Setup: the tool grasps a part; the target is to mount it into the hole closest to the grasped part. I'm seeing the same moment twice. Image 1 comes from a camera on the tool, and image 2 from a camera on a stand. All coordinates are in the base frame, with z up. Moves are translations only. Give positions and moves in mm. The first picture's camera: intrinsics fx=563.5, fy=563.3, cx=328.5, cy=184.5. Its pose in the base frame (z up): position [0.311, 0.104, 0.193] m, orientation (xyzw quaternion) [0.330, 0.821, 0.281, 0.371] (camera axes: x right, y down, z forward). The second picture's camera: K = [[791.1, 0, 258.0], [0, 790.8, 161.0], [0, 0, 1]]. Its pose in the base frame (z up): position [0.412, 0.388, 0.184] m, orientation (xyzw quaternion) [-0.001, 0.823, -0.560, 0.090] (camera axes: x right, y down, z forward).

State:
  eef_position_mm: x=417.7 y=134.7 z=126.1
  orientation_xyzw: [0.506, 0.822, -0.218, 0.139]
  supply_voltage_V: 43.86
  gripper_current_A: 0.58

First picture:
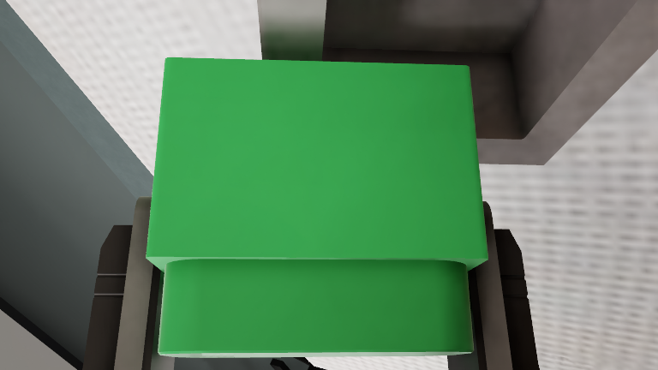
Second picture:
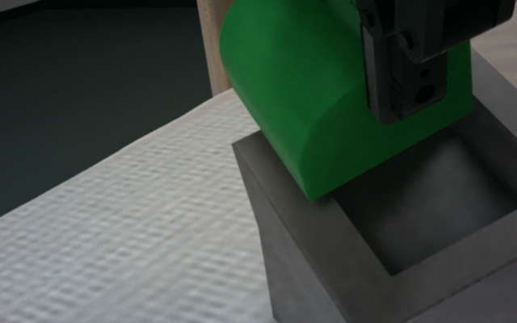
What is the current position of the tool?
x=417.7 y=134.7 z=126.1

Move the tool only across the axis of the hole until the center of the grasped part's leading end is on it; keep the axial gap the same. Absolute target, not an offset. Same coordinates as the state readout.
x=394.6 y=156.4 z=113.8

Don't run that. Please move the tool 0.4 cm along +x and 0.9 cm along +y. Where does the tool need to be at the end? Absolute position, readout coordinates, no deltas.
x=421.7 y=143.7 z=126.1
